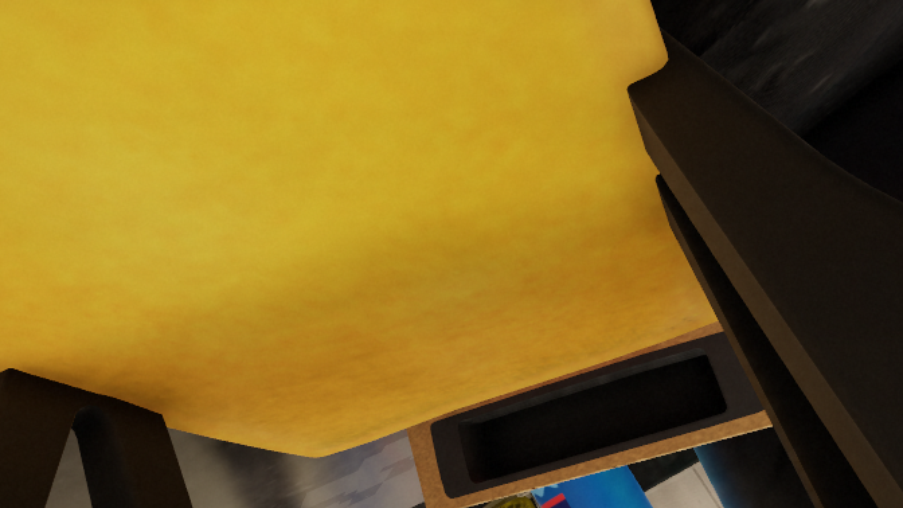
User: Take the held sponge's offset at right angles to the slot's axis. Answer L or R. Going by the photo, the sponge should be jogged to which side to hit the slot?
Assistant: L

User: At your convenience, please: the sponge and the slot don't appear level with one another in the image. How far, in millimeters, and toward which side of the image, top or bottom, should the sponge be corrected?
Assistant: Toward the bottom, 10.6 mm

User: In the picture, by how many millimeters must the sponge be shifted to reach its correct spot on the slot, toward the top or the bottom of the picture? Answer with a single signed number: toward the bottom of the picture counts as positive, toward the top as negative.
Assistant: +10.6 mm

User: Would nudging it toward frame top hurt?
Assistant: Yes

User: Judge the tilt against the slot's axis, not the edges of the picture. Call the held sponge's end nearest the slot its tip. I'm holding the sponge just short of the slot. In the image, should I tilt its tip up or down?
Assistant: Up

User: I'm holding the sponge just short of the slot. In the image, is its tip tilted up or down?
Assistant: Down

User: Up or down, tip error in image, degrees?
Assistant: Down 9°

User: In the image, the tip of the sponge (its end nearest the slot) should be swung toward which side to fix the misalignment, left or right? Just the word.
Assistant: left
